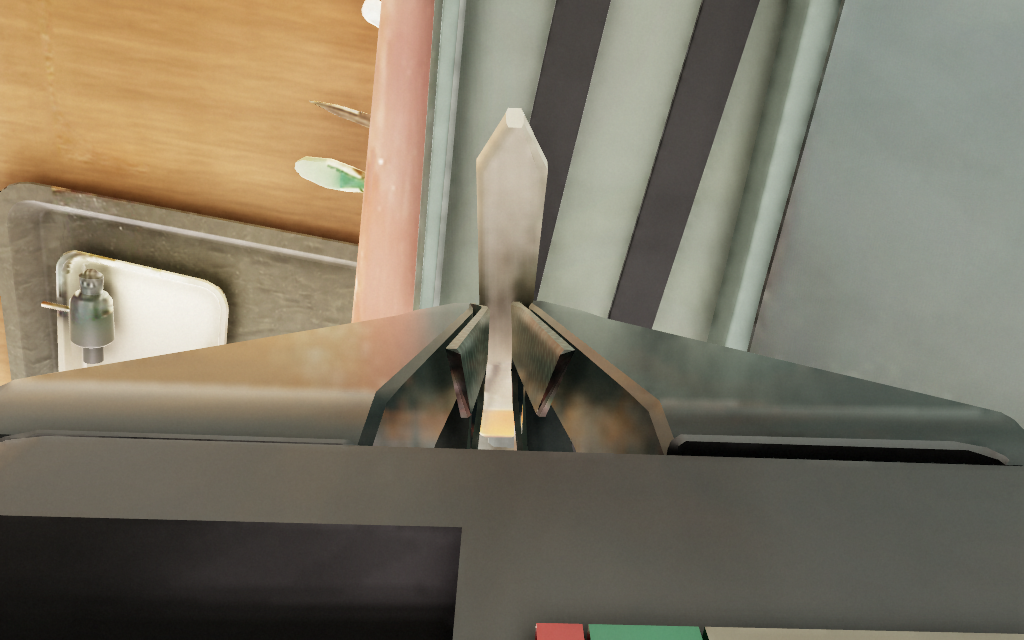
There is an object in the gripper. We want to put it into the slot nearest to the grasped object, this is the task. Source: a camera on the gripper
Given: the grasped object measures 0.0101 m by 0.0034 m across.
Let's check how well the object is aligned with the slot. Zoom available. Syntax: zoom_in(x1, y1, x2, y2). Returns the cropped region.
zoom_in(440, 280, 610, 450)
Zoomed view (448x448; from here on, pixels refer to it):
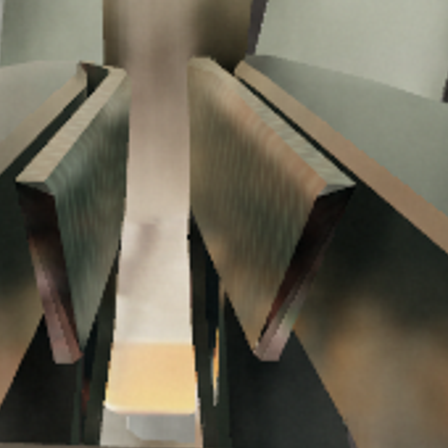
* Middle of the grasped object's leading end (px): (155, 396)
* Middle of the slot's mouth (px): (188, 421)
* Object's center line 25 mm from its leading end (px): (162, 260)
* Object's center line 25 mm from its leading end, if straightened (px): (162, 227)
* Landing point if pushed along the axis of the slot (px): (153, 424)

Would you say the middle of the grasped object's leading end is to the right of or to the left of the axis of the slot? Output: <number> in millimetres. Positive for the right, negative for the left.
-3.0

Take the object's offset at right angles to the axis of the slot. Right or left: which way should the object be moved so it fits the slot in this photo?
right

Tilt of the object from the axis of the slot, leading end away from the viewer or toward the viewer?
Away

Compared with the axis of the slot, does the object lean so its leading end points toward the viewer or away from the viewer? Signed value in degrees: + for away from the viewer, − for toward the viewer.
7

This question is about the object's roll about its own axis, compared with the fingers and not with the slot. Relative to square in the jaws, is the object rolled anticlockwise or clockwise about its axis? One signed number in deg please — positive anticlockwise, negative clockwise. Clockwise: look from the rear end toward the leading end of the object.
2

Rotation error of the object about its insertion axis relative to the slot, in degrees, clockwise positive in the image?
-4

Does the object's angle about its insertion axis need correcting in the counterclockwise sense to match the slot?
No.
